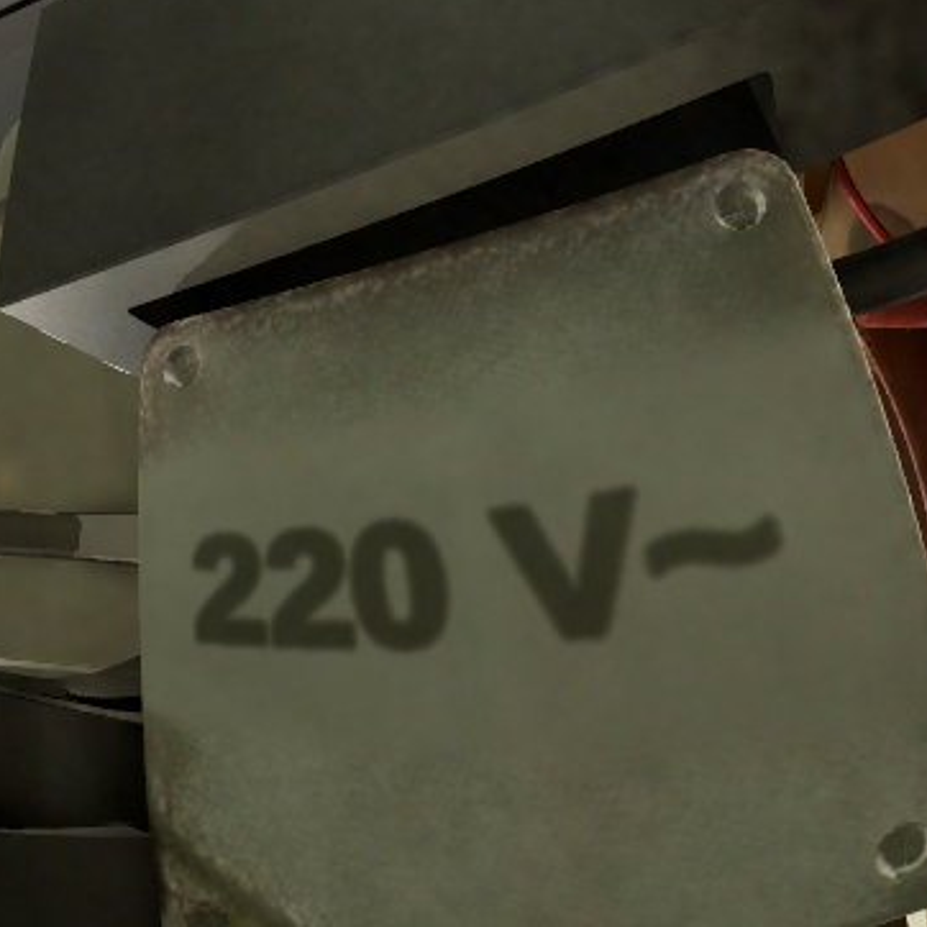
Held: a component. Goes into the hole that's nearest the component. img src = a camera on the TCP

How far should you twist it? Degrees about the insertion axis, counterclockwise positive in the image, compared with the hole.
+3
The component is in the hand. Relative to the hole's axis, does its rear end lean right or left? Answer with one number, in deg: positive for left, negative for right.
1
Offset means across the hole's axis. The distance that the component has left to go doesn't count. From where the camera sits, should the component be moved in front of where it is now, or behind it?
in front
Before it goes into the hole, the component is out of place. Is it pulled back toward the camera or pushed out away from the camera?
Pushed out
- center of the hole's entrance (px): [443, 241]
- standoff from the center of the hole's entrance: 2.9 mm
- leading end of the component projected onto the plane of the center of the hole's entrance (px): [448, 249]
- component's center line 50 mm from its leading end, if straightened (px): [528, 701]
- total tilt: 1°
